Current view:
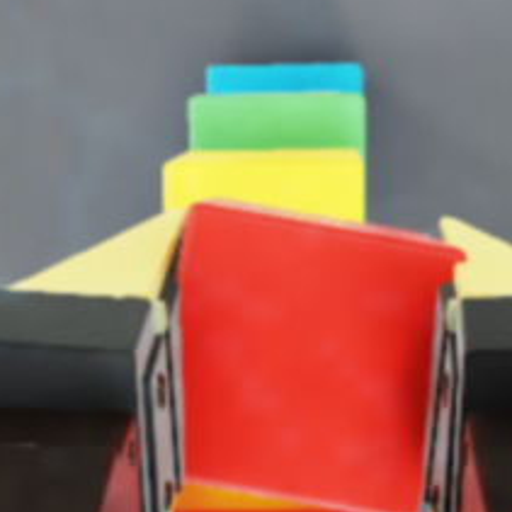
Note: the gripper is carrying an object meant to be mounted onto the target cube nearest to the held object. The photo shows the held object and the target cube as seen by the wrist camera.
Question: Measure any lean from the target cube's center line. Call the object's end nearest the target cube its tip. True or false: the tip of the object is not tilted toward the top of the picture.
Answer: True

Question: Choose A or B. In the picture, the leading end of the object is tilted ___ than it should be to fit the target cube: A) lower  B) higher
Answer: A

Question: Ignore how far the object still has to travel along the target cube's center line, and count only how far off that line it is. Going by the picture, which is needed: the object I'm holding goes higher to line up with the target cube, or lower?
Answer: higher

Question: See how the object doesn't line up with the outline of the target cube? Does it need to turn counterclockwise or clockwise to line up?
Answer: counterclockwise

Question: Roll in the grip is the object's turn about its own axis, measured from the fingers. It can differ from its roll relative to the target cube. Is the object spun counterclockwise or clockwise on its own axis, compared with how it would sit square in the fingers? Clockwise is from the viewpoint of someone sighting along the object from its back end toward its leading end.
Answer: Clockwise

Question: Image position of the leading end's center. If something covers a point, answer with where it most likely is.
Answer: [305, 330]

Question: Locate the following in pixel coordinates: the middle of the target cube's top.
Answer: [264, 262]

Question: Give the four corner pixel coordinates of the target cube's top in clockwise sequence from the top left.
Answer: [160, 161], [365, 159], [365, 360], [167, 361]

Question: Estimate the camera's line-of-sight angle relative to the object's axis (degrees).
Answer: 7 deg

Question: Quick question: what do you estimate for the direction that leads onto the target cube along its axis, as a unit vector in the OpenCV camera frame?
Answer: [0.04, -0.21, 0.98]

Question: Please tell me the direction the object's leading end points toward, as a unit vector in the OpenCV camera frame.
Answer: [0.02, -0.14, 0.99]

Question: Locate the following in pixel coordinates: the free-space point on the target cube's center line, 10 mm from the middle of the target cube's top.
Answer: [260, 272]

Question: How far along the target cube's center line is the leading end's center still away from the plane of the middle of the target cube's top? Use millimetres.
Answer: Unclear from nearly end-on: roughly 11 to 31 mm. A look from the side would settle it.

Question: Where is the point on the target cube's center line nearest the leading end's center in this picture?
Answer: [253, 294]

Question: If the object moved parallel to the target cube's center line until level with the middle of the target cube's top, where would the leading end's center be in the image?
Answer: [308, 293]
